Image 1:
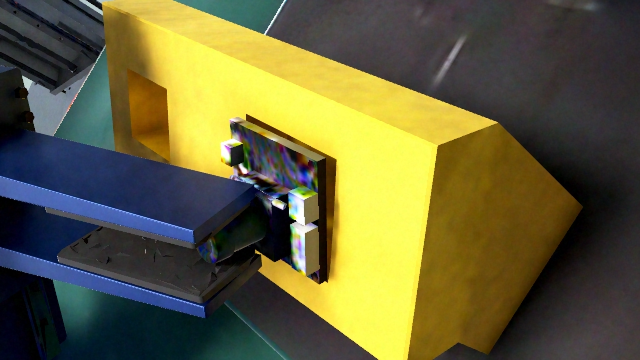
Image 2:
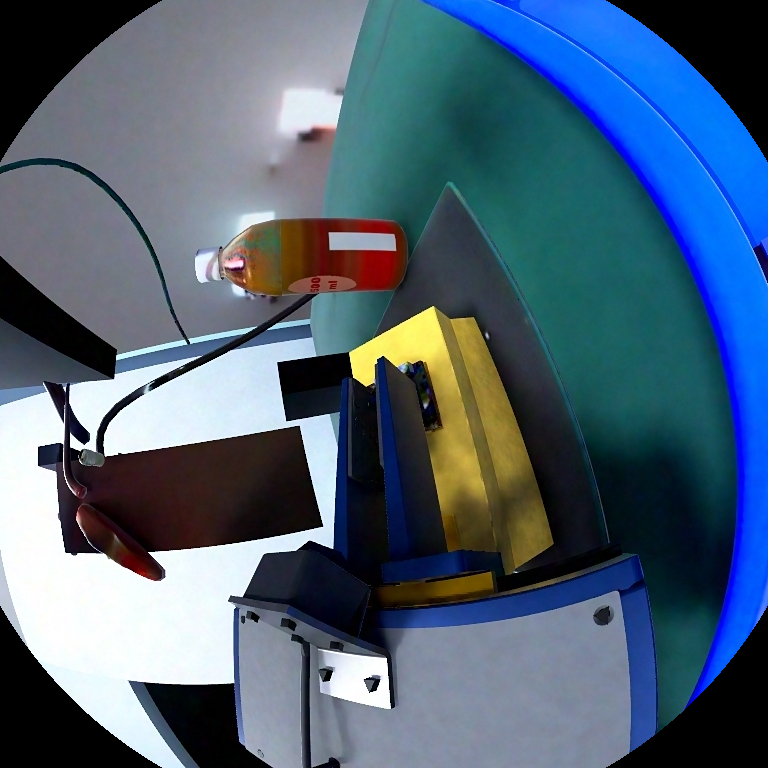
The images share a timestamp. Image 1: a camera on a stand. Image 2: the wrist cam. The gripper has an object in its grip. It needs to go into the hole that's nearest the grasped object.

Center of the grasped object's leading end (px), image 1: (281, 196)
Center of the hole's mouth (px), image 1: (286, 196)
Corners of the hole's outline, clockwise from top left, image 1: (245, 113), (337, 159), (329, 283), (245, 226)
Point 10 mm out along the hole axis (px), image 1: (258, 207)
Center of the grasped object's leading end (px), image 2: (403, 405)
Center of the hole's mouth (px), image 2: (405, 405)
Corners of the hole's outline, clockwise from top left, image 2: (373, 385), (425, 360), (443, 428), (385, 447)
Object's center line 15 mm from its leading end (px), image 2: (388, 402)
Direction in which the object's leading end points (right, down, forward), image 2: [0.55, 0.17, 0.82]
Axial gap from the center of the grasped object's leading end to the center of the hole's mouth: 1.7 mm
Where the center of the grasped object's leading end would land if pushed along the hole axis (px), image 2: (404, 405)
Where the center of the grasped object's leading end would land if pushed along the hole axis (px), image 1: (286, 195)
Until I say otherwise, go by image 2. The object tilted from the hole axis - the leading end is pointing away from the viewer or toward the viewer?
Away
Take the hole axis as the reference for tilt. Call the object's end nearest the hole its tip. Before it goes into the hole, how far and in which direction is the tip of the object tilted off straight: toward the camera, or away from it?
3° away from the camera
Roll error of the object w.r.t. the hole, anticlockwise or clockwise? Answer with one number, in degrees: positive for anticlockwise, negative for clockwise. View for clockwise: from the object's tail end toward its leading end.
+2
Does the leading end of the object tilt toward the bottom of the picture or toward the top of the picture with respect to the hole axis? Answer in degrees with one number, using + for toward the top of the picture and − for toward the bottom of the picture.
-1
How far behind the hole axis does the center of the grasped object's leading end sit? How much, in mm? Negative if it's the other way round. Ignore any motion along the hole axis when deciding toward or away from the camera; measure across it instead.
+0.4
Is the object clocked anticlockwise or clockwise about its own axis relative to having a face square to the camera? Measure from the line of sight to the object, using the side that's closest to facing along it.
Anticlockwise
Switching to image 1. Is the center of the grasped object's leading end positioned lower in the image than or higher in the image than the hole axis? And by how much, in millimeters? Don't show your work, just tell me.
Higher, 0.5 mm
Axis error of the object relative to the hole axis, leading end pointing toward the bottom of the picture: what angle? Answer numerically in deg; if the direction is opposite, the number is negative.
-2
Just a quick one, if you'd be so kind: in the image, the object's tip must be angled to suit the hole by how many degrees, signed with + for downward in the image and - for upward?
+2°
